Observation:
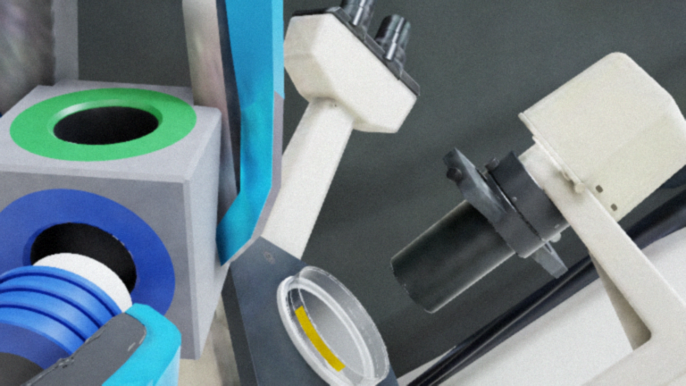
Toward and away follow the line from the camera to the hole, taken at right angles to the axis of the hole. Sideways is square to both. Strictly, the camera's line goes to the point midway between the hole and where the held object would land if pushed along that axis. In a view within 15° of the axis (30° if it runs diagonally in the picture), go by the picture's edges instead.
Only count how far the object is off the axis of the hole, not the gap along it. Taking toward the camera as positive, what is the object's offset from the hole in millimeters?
3.7 mm
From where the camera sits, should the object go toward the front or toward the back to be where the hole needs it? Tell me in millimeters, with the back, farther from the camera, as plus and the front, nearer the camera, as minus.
+3.7 mm
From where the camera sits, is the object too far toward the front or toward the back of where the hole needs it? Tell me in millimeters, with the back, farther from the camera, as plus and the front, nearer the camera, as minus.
-3.7 mm
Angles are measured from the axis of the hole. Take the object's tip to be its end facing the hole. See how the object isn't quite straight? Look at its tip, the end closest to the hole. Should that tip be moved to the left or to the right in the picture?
Left
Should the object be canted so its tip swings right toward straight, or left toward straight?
Left
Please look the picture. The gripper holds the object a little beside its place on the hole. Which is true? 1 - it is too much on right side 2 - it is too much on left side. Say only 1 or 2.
1
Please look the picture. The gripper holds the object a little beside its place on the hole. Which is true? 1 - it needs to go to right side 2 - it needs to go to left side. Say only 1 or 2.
2
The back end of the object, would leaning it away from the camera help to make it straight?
Yes
